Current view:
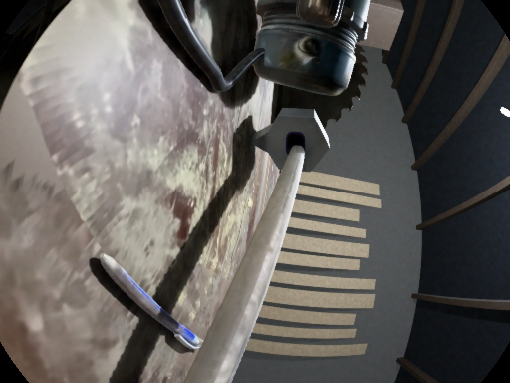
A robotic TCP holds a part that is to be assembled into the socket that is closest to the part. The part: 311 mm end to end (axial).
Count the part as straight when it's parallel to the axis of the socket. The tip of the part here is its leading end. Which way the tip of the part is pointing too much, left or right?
It points too much to the right.
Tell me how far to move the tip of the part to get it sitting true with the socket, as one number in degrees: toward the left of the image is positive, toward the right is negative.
3.6°
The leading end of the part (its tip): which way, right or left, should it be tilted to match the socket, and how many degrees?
Left, 3.6°
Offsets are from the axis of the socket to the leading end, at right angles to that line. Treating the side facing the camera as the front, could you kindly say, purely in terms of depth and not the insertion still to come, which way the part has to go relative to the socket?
Toward the front
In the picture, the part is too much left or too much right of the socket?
Too much right
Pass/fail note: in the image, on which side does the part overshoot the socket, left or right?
Right
